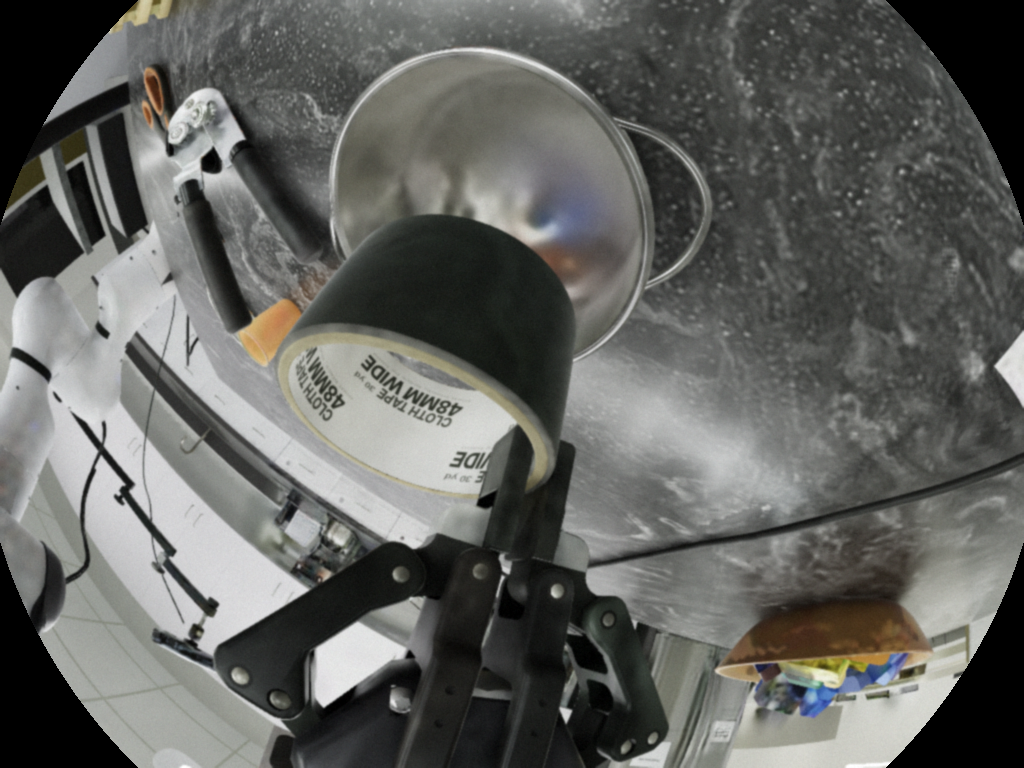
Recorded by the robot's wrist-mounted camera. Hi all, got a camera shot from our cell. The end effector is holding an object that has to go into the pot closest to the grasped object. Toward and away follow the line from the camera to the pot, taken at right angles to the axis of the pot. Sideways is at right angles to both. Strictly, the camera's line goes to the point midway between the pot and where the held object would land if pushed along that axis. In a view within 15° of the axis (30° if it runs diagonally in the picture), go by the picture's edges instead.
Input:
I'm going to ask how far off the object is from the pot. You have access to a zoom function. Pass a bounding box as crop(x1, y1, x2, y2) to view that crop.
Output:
crop(140, 0, 740, 600)
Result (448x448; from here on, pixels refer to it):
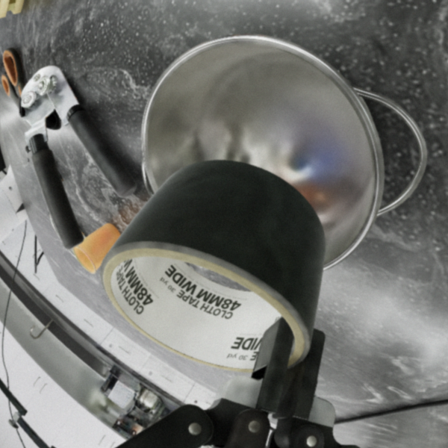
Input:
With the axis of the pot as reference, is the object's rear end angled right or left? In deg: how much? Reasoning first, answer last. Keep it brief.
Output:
Leading end at (234, 241)
30 mm back along its center line: (212, 289)
If it were straight, that would be at (199, 283)
The difference has a component of 13.9 px right
At about 2.37 px/mm, that's 13.9 / 2.37 = 5.9 mm
Its rear end leans asin(5.9 / 30) = 11° that way, so its leading end points left
So: Right, 11°
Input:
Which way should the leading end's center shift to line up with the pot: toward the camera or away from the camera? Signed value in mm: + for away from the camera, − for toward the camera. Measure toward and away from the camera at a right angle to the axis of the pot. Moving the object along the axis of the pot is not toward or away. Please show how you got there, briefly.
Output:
Leading end at (234, 241), pot at (238, 175)
Gap along the axis ≈ 9.6 mm
Pushed straight in, it lands at (243, 230)
Its miss has a component of 36.0 px away from the camera
Scale that way ≈ 1.57 px/mm
Offset = 36.0 / 1.57 = 22.9 mm
So: -22.9
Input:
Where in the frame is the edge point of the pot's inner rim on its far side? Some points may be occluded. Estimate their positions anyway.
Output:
(187, 234)
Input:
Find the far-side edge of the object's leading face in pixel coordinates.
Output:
(195, 277)
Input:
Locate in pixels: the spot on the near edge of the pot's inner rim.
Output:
(336, 82)
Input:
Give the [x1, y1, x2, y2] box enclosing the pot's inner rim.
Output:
[144, 43, 375, 274]
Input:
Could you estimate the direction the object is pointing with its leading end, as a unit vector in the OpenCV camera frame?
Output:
[0.20, -0.77, 0.61]
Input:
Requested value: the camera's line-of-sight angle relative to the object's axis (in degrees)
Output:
47°
